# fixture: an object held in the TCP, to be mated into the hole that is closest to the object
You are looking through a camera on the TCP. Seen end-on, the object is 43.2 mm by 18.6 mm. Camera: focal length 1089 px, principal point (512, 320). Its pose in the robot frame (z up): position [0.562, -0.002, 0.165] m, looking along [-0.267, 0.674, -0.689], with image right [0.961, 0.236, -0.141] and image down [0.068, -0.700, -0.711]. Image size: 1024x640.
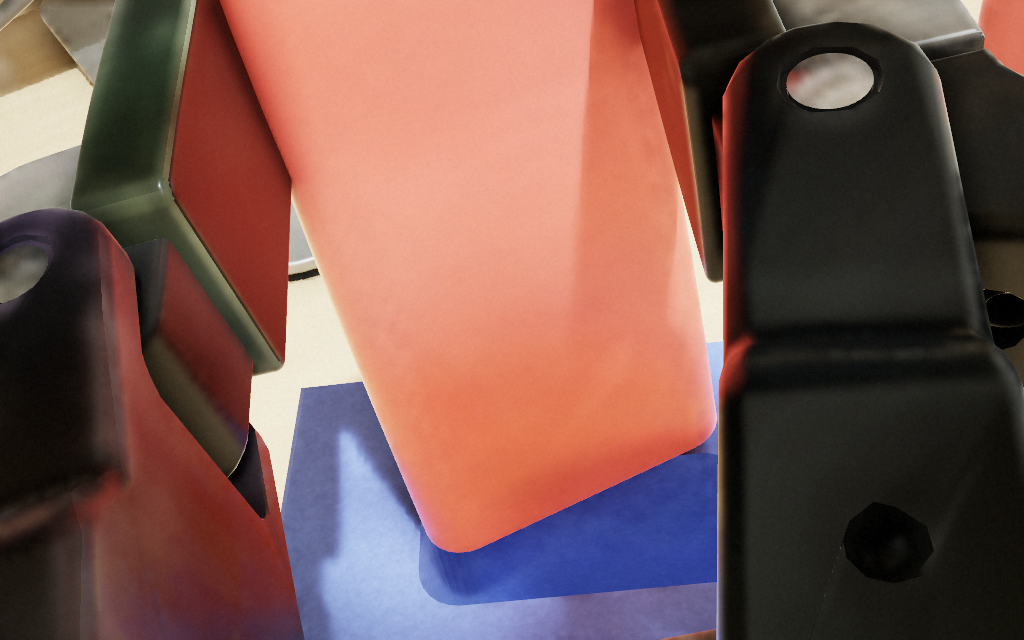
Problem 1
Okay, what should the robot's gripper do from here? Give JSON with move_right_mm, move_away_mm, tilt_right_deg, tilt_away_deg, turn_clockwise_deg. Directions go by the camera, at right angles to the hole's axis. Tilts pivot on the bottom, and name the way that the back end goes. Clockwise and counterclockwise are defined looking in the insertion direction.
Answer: {"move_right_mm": 1.4, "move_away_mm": -10.5, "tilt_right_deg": 4, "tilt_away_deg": 1, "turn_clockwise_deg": 21}
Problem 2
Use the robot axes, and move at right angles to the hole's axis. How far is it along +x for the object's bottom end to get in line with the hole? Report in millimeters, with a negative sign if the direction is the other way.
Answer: 4.8
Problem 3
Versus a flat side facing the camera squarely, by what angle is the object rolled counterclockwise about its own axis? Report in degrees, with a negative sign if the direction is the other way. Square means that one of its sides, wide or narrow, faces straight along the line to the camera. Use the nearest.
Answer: 11.1
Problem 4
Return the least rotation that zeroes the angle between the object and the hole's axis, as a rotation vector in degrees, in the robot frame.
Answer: [-2, 3, 0]
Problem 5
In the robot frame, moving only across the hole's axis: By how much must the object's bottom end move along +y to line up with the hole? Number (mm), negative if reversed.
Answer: -9.5
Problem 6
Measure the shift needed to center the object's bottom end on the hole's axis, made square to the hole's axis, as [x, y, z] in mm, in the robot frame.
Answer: [4.8, -9.5, 0.0]
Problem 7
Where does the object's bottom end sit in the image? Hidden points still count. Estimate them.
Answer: (561, 451)
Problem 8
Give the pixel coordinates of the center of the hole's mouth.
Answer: (585, 526)
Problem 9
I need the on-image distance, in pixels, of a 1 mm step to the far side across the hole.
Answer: 6.2
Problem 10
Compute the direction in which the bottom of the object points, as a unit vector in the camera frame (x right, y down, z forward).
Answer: [0.21, 0.69, 0.70]
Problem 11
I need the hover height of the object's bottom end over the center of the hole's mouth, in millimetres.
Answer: 3.6
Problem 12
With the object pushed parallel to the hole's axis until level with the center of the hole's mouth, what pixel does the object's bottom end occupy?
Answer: (564, 467)
